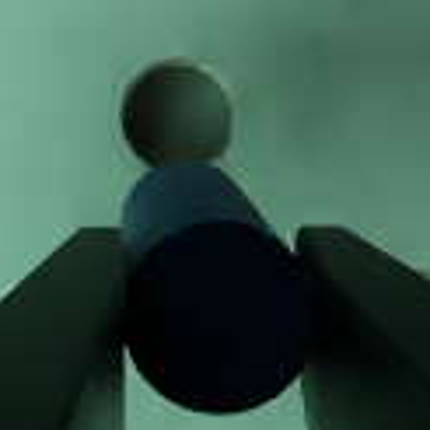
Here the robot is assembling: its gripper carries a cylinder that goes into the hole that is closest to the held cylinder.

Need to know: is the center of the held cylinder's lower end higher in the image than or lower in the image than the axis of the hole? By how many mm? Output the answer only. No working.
lower, 14.4 mm
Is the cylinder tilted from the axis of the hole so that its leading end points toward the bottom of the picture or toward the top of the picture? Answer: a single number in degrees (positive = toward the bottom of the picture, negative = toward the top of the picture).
-6
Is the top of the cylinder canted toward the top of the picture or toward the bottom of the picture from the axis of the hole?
down
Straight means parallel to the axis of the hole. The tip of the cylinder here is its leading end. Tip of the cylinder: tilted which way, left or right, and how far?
2° to the left
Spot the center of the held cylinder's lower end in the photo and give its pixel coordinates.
[185, 225]
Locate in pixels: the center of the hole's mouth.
[179, 115]
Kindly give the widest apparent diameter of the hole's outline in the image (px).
116 px
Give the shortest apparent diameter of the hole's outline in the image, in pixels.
114 px
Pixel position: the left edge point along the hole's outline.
[121, 115]
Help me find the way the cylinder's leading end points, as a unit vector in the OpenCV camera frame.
[0.01, -0.02, 1.00]
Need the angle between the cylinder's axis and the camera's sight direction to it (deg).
10 degrees
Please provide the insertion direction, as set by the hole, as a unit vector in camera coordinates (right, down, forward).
[0.04, 0.09, 1.00]
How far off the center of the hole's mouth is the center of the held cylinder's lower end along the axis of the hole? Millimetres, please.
Unclear when looking along the axis: about 12 to 30 mm. A side view would settle it.
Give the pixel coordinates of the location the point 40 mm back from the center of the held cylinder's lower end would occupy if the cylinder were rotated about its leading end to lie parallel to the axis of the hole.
[195, 249]
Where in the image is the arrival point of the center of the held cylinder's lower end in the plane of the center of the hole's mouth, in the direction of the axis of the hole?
[181, 215]
